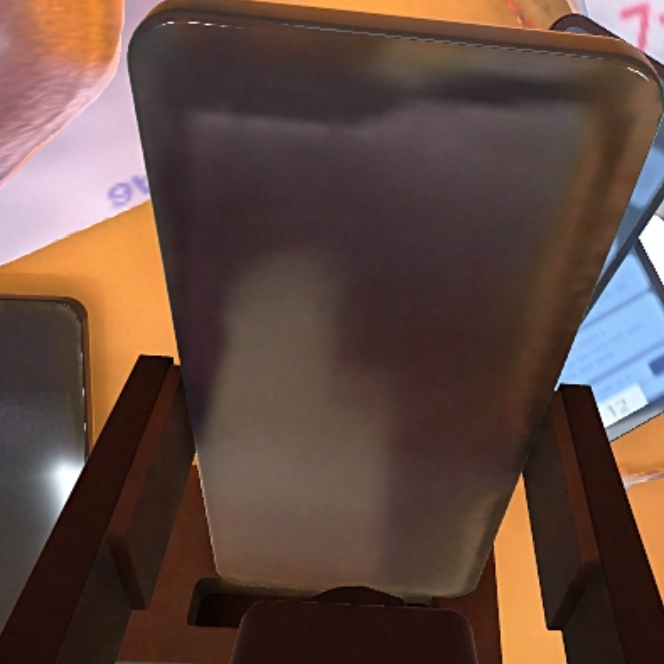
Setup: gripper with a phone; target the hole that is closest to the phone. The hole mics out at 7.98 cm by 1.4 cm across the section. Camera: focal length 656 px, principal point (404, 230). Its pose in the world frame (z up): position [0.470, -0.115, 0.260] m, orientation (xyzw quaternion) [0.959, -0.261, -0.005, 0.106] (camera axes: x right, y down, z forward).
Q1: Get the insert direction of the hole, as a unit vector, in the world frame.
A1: [-0.48, -0.68, -0.55]

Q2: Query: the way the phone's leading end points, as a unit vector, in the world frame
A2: [-0.51, -0.72, -0.46]

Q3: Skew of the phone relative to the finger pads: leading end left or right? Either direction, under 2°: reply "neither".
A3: neither

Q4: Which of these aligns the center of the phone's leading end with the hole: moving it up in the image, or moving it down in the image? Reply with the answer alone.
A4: Down

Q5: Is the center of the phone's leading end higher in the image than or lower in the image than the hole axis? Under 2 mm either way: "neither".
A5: neither

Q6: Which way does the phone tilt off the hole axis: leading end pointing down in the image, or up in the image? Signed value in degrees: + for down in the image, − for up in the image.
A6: 6

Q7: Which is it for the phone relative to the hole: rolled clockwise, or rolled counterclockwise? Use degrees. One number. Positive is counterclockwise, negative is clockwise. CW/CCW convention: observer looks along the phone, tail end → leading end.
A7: 0

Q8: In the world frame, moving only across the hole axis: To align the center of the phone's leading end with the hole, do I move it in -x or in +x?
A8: -x
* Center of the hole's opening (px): (316, 607)
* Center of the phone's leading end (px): (347, 577)
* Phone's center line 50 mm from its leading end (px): (356, 490)
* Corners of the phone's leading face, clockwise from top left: (238, 556), (457, 570), (458, 599), (231, 586)
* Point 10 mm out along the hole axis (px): (316, 597)
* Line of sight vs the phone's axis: 23°
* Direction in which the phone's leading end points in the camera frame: [-0.10, 0.77, 0.63]

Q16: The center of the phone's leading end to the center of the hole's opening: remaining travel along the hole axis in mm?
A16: Can't tell exactly when looking along the axis: probably 20 to 46 mm. A side view would settle it.
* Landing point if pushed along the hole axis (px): (344, 602)
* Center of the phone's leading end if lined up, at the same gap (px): (317, 582)
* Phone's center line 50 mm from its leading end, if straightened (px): (356, 511)
